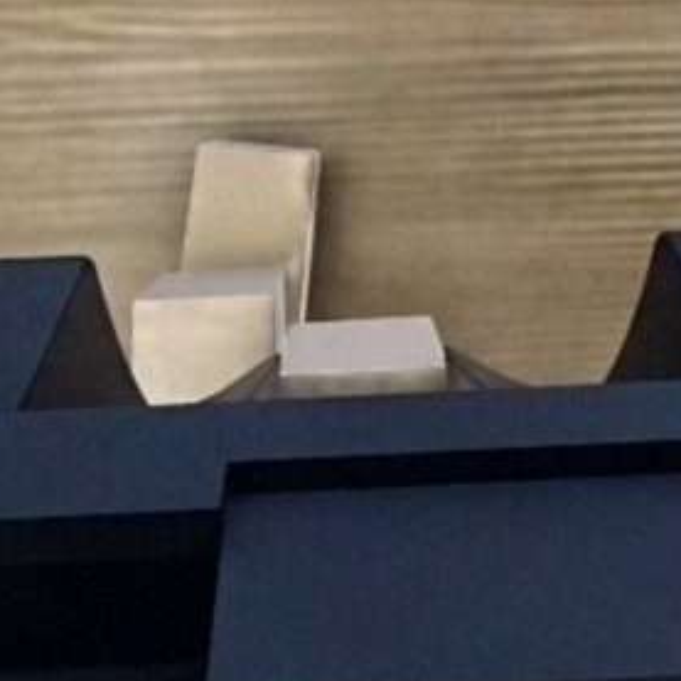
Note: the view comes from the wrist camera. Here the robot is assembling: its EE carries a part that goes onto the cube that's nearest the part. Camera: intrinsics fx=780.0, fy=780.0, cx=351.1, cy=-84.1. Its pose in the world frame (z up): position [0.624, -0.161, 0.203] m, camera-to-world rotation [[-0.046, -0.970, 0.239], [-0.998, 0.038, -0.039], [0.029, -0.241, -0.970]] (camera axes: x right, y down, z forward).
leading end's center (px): [362, 400]
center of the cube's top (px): [204, 377]
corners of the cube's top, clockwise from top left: [131, 300], [276, 292], [279, 456], [128, 466]
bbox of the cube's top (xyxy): [128, 292, 279, 466]
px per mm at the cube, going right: 5.0
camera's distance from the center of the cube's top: 18.3 cm
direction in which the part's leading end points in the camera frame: [-0.02, 0.22, 0.98]
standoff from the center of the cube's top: 1.6 mm
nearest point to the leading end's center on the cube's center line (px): [203, 379]
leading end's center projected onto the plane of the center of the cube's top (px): [362, 397]
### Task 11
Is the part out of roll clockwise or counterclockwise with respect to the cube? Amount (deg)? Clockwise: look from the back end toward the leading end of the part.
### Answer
clockwise, 0.3°
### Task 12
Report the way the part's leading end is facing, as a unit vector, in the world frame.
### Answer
[0.02, -0.01, -1.00]
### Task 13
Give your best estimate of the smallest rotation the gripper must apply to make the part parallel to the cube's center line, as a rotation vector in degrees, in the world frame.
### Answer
[1, 1, 0]
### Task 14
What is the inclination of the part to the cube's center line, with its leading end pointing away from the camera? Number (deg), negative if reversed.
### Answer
-1.6
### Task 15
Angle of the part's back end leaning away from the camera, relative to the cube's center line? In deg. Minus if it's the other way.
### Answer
+1.6
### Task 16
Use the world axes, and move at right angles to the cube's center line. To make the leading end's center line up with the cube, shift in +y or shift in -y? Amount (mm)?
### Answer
+y, 31.3 mm
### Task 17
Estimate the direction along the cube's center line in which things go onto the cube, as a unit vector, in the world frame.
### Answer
[0.00, 0.00, -1.00]
